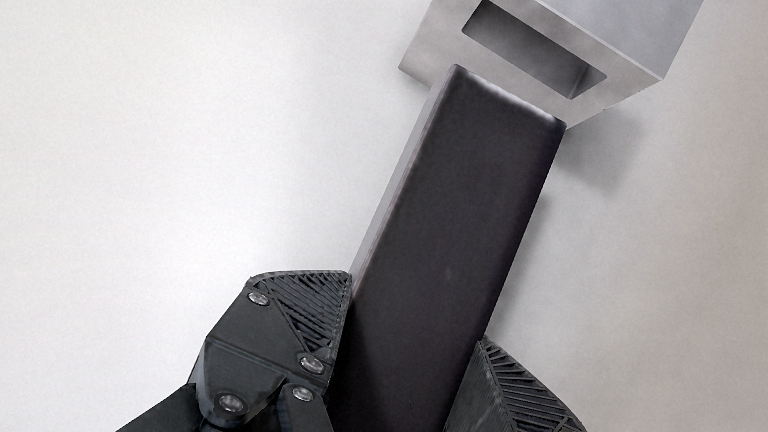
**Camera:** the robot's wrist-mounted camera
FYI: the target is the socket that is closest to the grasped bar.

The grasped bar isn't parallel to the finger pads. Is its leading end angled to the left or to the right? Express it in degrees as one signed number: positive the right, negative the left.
0
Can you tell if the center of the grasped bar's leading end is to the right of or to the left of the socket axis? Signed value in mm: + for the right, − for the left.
-1.2
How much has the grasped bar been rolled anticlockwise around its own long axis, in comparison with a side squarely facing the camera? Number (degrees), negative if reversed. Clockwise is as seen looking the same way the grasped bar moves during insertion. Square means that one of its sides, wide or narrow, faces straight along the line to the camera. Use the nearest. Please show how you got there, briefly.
Across its leading end, its midline runs from [442, 72] to [552, 131]
Square to the camera, that would run from [439, 79] to [558, 126]
So it's rolled about 15° clockwise
Answer: -15
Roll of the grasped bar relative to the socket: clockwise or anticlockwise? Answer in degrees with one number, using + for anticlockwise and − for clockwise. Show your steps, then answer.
Across its leading end, its midline runs from [442, 72] to [552, 131]
Matched to the socket, that would run from [441, 74] to [553, 130]
So it's rolled about 3° clockwise
Answer: -3
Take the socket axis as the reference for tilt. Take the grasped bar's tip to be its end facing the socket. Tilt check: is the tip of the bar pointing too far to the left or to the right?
left
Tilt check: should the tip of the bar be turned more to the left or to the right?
right
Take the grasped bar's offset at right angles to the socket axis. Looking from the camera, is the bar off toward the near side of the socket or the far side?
Far side
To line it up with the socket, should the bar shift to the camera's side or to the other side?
the camera's side
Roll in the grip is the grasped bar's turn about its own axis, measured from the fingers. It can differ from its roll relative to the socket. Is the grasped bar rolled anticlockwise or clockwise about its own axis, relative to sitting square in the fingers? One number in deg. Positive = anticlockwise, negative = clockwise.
-5
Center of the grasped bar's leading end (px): [498, 102]
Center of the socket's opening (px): [530, 52]
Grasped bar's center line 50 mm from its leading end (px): [438, 242]
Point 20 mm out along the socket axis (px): [500, 106]
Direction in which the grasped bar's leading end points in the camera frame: [0.40, -0.90, 0.17]
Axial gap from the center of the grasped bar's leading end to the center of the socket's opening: 14.3 mm
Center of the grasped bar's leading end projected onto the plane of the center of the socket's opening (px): [518, 66]
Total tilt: 6 degrees
